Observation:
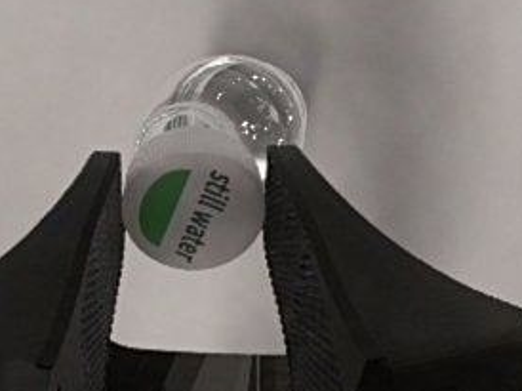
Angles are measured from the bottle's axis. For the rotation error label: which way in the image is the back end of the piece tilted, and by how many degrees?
Right, 11°
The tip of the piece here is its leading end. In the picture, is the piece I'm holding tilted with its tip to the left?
Yes
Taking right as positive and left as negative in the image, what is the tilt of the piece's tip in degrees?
-11°
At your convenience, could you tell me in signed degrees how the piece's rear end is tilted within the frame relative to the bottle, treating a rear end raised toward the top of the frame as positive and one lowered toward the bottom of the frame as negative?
-19°
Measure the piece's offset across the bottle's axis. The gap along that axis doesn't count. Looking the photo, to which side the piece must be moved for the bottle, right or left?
Left
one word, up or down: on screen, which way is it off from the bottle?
down
